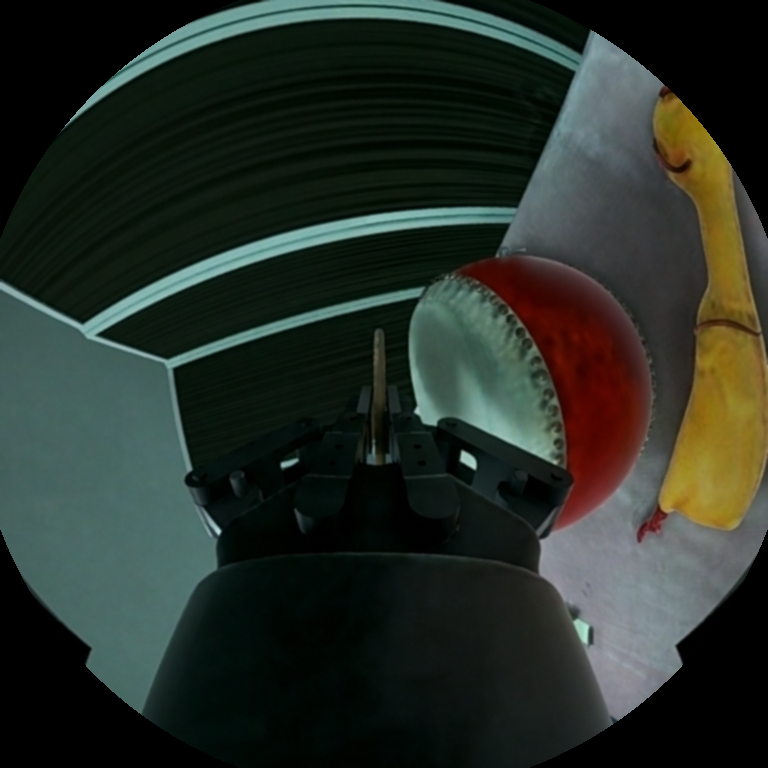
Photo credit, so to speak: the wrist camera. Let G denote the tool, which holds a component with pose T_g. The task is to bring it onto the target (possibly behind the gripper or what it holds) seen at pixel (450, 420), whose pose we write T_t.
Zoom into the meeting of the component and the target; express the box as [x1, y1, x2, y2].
[210, 250, 620, 660]
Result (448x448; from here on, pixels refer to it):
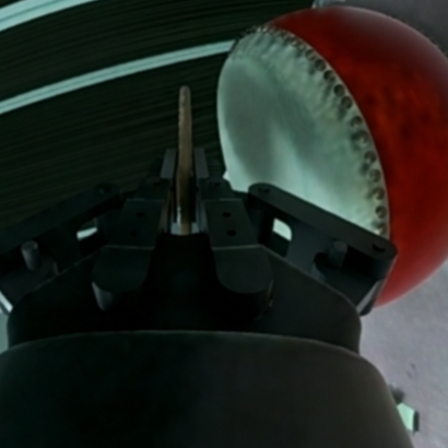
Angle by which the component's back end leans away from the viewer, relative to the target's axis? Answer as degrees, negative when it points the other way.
4
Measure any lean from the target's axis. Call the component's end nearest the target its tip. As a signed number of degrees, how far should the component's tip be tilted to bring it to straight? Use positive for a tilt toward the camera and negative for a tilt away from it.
-4°
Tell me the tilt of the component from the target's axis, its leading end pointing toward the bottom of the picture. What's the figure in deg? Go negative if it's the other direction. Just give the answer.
16
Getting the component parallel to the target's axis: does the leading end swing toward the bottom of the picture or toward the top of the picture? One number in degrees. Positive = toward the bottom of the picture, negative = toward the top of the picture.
-16
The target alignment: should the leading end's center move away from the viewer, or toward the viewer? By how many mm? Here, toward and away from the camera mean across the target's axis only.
Unclear from this view: probably between 1.0 mm away and 12.0 mm away. A closer look or another angle would help.
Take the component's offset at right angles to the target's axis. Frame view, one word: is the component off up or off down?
up
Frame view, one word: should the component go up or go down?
down
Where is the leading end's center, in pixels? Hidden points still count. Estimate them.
(189, 205)
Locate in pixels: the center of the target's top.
(262, 185)
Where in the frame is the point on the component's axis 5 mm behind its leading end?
(182, 205)
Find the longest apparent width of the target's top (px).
269 px
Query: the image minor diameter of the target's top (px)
100 px
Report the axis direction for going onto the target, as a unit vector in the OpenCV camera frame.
[0.95, -0.27, 0.14]
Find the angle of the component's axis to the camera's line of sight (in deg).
89°
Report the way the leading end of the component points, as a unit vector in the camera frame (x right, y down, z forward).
[1.00, -0.01, 0.02]
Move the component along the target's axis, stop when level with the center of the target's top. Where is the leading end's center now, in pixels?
(263, 182)
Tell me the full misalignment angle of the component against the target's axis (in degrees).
17°
